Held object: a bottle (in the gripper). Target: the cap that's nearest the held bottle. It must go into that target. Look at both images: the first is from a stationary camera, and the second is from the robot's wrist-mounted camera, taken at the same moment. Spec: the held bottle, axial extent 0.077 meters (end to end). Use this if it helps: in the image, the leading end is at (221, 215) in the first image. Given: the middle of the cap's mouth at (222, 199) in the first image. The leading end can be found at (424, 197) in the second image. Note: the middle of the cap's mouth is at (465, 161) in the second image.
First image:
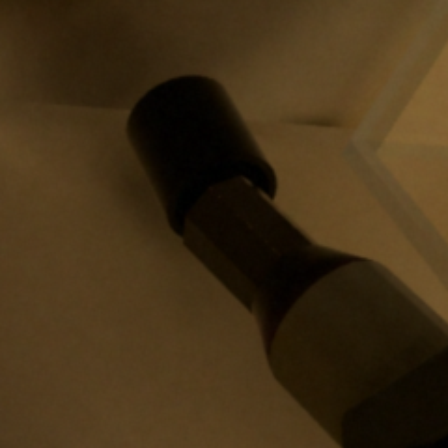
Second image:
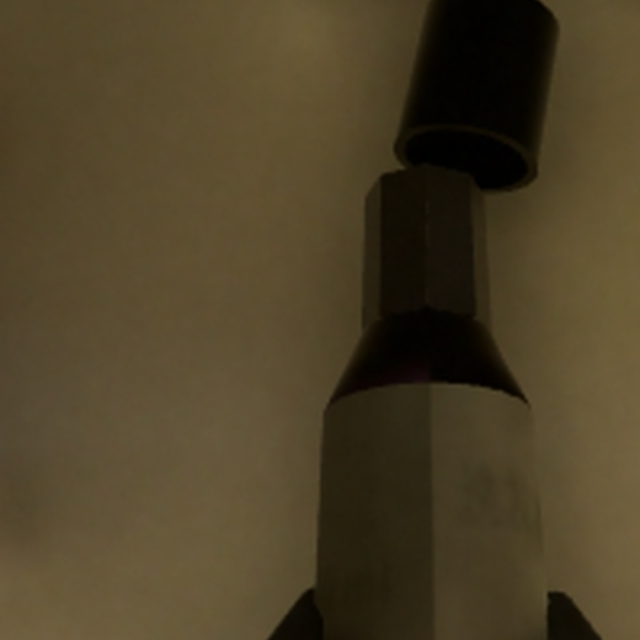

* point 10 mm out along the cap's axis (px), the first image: (242, 236)
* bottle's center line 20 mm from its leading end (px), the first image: (289, 282)
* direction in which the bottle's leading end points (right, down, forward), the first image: [-0.63, -0.54, 0.56]
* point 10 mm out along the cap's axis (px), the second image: (453, 224)
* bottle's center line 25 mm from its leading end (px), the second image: (427, 367)
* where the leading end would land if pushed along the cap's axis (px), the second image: (434, 149)
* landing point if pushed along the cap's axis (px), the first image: (206, 187)

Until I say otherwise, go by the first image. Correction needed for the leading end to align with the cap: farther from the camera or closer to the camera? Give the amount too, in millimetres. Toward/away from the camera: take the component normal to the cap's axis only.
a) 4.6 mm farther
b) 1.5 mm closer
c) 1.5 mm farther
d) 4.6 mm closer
a

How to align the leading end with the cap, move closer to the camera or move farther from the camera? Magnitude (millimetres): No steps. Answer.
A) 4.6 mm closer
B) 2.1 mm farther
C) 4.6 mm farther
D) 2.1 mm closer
C

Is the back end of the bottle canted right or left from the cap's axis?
right

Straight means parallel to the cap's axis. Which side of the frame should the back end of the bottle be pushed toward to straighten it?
Left
